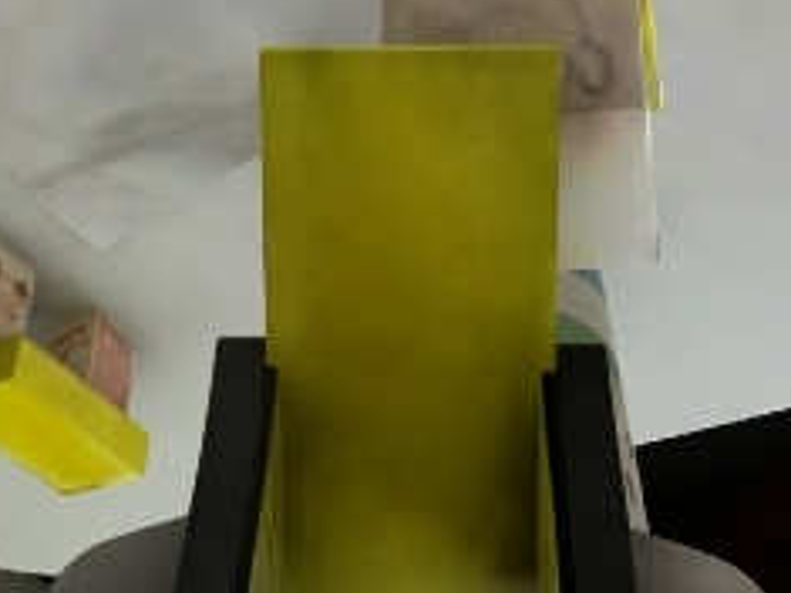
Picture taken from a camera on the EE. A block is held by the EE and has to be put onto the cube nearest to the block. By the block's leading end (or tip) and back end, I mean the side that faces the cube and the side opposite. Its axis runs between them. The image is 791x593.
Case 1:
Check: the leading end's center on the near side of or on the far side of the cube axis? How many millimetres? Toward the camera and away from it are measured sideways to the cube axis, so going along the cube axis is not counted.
far side, 1.4 mm
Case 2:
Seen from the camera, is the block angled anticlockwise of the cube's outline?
No
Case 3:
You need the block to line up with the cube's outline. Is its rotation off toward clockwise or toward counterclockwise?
It's off toward clockwise.
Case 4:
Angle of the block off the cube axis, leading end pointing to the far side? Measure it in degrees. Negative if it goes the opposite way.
14
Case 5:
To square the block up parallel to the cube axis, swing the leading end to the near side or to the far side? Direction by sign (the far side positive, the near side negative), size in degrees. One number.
-14
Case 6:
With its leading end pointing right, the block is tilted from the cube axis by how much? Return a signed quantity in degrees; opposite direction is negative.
-1
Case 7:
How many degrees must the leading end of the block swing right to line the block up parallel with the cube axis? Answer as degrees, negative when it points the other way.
1
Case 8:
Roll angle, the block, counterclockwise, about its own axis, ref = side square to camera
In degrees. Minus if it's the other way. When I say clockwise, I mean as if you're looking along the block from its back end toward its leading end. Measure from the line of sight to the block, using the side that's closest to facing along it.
2
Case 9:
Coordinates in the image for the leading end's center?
[412, 280]
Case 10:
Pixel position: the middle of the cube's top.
[523, 201]
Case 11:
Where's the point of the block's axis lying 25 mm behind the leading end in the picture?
[408, 451]
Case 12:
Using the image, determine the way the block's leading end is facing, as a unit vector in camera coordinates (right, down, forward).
[0.07, -0.61, 0.79]
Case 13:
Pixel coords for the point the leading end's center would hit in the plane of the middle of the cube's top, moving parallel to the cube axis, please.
[414, 208]
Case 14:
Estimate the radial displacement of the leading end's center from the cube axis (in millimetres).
12.2 mm
